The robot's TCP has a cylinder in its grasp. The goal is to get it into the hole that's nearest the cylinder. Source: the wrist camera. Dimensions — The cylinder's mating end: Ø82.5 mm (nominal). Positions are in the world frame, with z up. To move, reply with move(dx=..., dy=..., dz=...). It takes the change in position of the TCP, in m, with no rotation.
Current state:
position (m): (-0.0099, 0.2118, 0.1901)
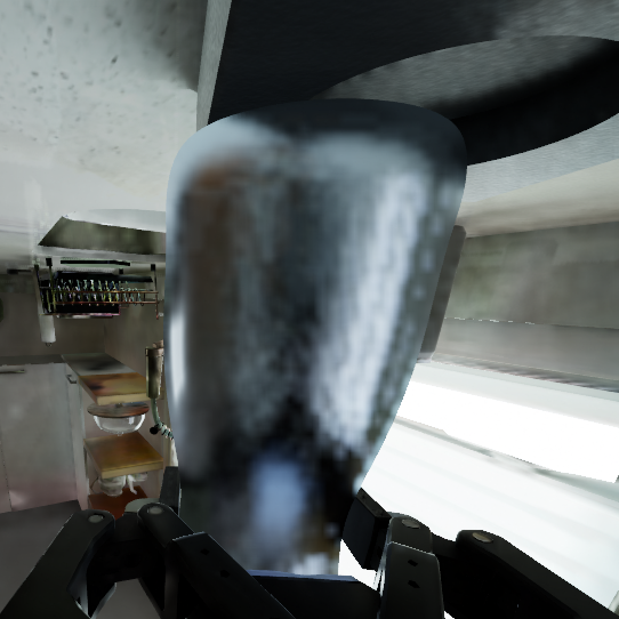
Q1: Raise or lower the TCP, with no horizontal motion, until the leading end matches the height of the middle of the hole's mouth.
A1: move(dx=0.0000, dy=0.0000, dz=-0.0051)

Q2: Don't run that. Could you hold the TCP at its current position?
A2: move(dx=0.0000, dy=0.0000, dz=0.0000)
